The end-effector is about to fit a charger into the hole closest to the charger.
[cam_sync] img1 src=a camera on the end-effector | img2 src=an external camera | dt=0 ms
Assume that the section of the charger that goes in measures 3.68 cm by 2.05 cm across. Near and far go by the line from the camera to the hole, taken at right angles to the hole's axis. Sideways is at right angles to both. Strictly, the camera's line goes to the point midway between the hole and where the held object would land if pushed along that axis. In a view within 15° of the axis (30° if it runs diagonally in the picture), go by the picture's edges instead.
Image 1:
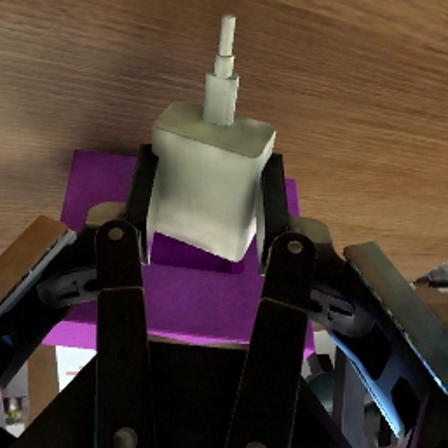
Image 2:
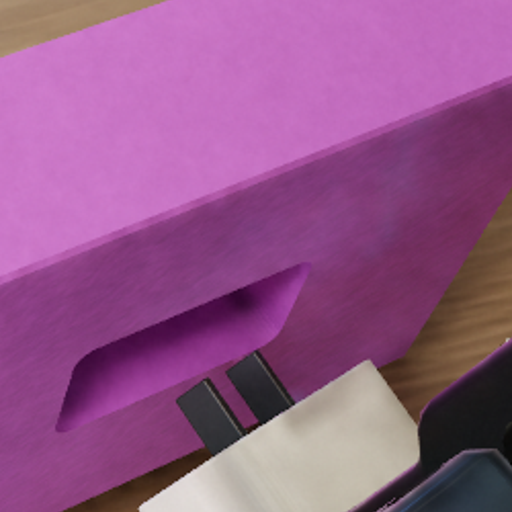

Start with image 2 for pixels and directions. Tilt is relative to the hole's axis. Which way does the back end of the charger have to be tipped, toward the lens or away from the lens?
Toward the lens
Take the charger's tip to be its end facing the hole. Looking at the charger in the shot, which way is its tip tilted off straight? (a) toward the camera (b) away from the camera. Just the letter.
a
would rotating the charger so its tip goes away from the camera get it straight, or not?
yes
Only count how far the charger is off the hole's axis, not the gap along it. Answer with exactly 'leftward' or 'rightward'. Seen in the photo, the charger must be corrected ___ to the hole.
leftward
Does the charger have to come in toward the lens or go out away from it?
out
